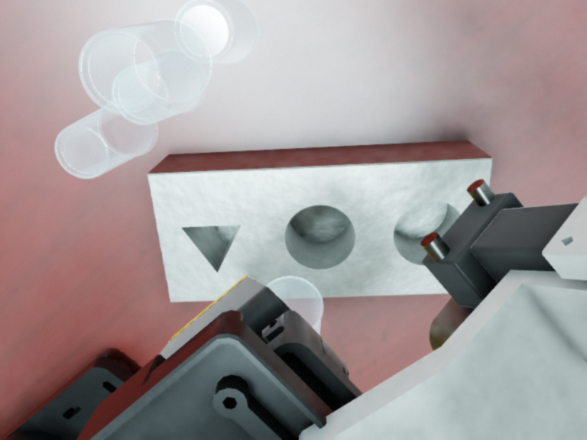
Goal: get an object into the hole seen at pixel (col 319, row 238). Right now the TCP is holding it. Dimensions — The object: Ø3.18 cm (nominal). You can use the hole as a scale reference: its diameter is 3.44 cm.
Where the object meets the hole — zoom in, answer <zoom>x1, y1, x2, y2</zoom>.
<zoom>180, 140, 450, 410</zoom>
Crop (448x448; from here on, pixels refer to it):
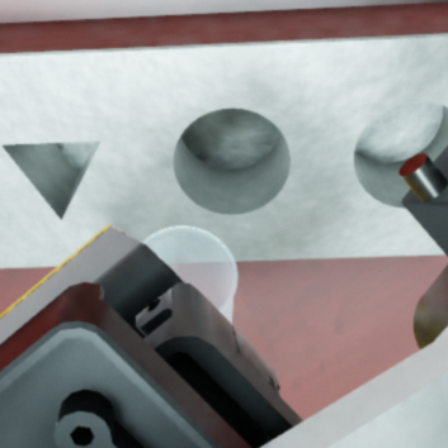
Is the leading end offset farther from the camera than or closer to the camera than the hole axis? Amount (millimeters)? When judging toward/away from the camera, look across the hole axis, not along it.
29 mm farther
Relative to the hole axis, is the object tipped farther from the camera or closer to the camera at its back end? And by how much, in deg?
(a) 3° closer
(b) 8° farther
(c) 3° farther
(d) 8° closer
d
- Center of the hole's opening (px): [231, 162]
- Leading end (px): [182, 276]
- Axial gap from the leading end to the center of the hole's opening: 16 mm
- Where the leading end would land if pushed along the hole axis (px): [184, 248]
